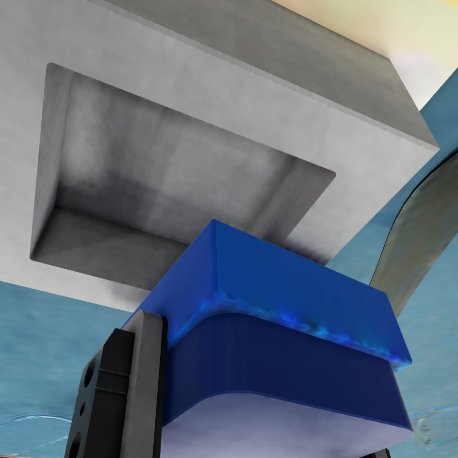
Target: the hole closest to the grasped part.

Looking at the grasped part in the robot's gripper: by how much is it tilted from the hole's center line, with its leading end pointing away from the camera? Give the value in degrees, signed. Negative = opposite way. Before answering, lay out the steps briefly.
Leading end at [244, 313]
30 mm back along its center line: [253, 407]
If it were straight, that would be at [244, 408]
The difference has a component of 0.8 px closer to the camera
At about 1.4 px/mm, that's 0.8 / 1.4 = 0.6 mm
Its back end leans asin(0.6 / 30) = 1° that way, so its leading end points farther from the camera
Answer: 1
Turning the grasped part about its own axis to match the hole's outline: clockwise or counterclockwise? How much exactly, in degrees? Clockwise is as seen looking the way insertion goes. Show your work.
Across its leading end, its midline runs from [155, 284] to [317, 337]
Matched to the hole, that would run from [148, 294] to [327, 330]
So it's rolled about 10° clockwise
Answer: counterclockwise, 10°
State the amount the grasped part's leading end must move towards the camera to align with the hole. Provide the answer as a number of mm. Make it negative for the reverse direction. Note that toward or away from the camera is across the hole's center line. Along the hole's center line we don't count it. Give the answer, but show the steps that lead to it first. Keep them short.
Leading end at [244, 313], hole at [163, 222]
Gap along the axis ≈ 5.7 mm
Pushed straight in, it lands at [244, 298]
Its miss has a component of 69.8 px farther from the camera
Scale that way ≈ 2.08 px/mm
Offset = 69.8 / 2.08 = 33.6 mm
Answer: 33.6
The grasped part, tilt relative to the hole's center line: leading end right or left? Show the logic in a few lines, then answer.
Leading end at [244, 313]
30 mm back along its center line: [253, 407]
If it were straight, that would be at [244, 408]
The difference has a component of 7.9 px right
At about 3.66 px/mm, that's 7.9 / 3.66 = 2.2 mm
Its back end leans asin(2.2 / 30) = 4° that way, so its leading end points left
Answer: left
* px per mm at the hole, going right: 3.7
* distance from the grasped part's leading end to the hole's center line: 42.2 mm
